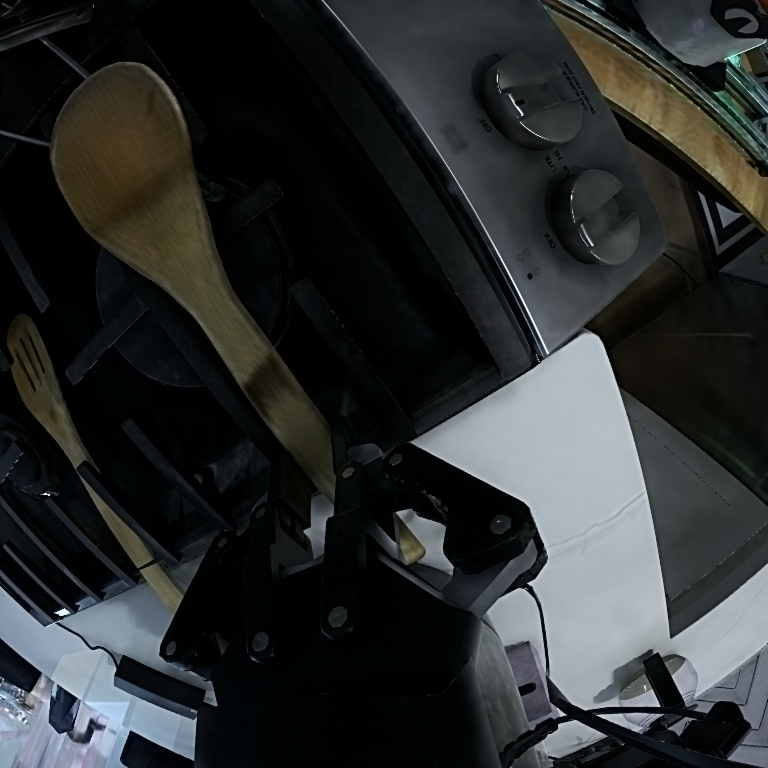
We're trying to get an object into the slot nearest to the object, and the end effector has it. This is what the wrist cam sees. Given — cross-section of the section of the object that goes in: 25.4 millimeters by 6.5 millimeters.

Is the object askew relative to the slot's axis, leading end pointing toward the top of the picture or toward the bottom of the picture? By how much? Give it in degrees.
Up, 4°
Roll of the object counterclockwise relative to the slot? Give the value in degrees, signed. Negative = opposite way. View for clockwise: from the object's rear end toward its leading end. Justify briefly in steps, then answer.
Across its leading end, its midline runs from (390,567) to (426,552)
Matched to the slot, that would run from (390,567) to (426,553)
So it's rolled about 1° counterclockwise
Final answer: 1
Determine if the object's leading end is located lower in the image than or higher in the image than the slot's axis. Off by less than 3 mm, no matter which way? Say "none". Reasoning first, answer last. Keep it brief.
Leading end at (408,560), slot at (519,691)
Gap along the axis ≈ 210.3 mm
Pushed straight in, it lands at (517,671)
Its miss has a component of 20.2 px toward the top of the picture
Scale that way ≈ 0.9 px/mm
Offset = 20.2 / 0.9 = 22.4 mm
Final answer: Higher
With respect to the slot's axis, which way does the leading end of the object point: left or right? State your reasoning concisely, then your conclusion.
Leading end at (408,560)
50 mm back along its center line: (366,510)
If it were straight, that would be at (361,508)
The difference has a component of 5.5 px right
At about 1.74 px/mm, that's 5.5 / 1.74 = 3.2 mm
Its rear end leans asin(3.2 / 50) = 4° that way, so its leading end points left
Final answer: Left
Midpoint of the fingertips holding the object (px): (317,446)
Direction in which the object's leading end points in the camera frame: [0.47, 0.78, 0.42]
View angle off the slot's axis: 24°
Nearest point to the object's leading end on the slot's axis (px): (406,590)
